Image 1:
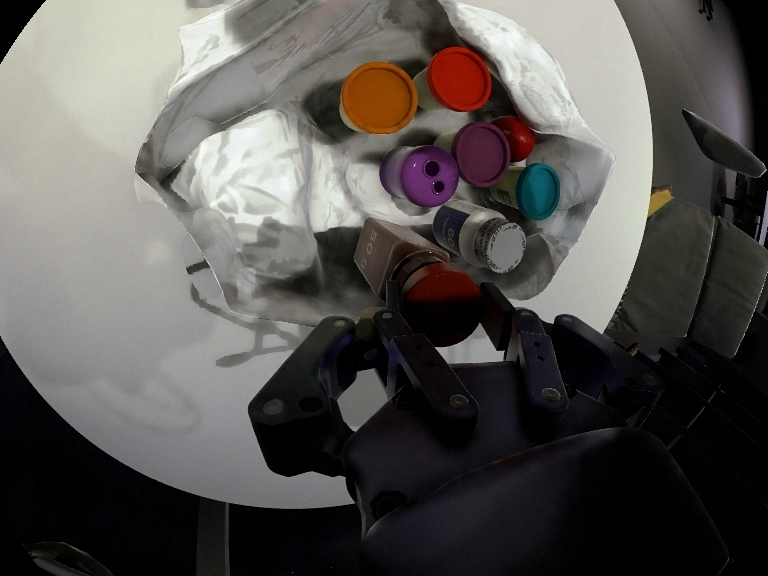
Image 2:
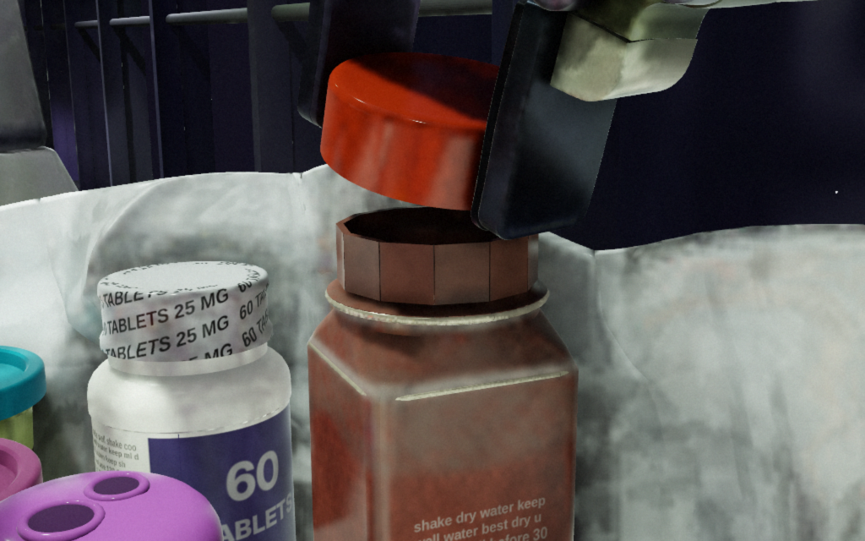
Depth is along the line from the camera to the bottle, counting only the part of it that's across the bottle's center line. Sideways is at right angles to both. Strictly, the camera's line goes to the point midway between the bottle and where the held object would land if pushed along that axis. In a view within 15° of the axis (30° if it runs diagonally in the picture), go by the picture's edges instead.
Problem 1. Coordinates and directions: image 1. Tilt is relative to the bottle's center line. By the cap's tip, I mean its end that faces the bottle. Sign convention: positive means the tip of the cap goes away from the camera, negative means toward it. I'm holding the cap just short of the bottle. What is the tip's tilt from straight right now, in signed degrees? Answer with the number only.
14
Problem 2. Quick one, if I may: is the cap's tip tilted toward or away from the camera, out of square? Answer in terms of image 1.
Away
